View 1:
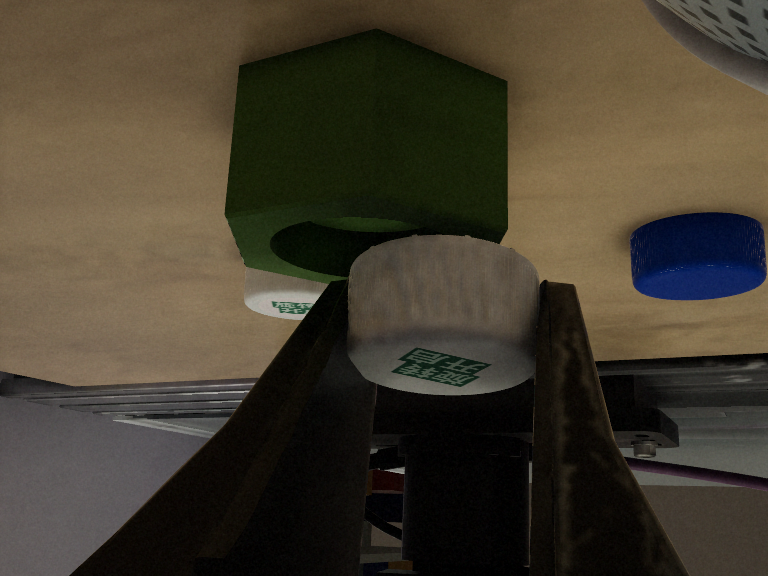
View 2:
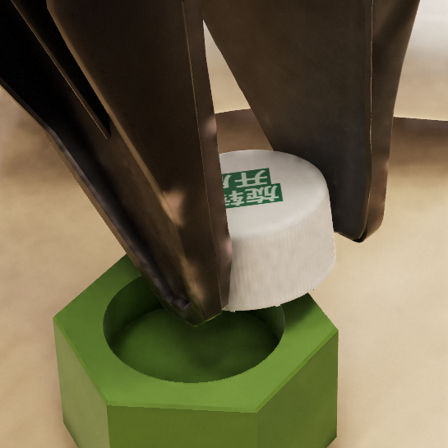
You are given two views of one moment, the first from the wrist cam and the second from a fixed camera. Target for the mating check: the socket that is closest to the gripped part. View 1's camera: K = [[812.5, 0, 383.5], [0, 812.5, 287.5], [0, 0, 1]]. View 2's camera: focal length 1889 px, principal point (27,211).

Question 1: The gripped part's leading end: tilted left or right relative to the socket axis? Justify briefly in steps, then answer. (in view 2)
Leading end at (249,264)
10 mm back along its center line: (242,215)
If it were straight, that would be at (248,219)
The difference has a component of 5.5 px left
At about 5.84 px/mm, that's 5.5 / 5.84 = 0.9 mm
Its back end leans asin(0.9 / 10) = 5° that way, so its leading end points right
=> Right

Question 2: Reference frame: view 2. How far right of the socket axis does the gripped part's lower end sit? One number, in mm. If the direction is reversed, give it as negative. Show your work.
Leading end at (249,264), socket at (193,321)
Gap along the axis ≈ 5.2 mm
Pushed straight in, it lands at (249,286)
Its miss has a component of 57.6 px right
Scale that way ≈ 5.74 px/mm
Offset = 57.6 / 5.74 = 10.0 mm
=> 10.0

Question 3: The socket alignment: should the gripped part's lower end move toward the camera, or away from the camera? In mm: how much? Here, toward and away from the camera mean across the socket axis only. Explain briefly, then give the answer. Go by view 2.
View 2: leading end at (249,264), socket at (193,321)
View 1: leading end at (443,278), socket at (365,251)
Let g be the gap along the axis, d the offset away from view 2's camera, and s the offset to the right in view 2
s ≈ 10.0 mm
In view 2 it looks 9.6 mm out along the axis: 0.76 g + 0.65 d - 0.01 s = 9.6
In view 1 it looks 3.6 mm out along the axis: 0.95 g - 0.29 d + 0.13 s = 3.6
Solving: g = 5.1 mm, d = 8.9 mm
=> Toward, 8.9 mm

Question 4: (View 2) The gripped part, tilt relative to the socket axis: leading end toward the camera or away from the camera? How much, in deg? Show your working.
Leading end at (249,264)
10 mm back along its center line: (242,215)
If it were straight, that would be at (248,219)
The difference has a component of 4.3 px away from the camera
At about 3.54 px/mm, that's 4.3 / 3.54 = 1.2 mm
Its back end leans asin(1.2 / 10) = 7° that way, so its leading end points toward the camera
=> Toward, 7°
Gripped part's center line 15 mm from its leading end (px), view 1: (440,366)
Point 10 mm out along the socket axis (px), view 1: (362,309)
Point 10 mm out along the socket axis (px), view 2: (191,276)
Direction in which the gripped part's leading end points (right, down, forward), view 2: [0.17, 0.86, 0.49]
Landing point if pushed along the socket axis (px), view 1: (444,247)

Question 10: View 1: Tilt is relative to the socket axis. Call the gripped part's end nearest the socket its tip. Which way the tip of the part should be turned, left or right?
It should be turned to the left.

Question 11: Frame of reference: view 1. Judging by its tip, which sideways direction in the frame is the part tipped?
Right

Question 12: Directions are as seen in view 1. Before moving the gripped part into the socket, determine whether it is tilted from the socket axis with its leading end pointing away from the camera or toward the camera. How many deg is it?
Away, 9°
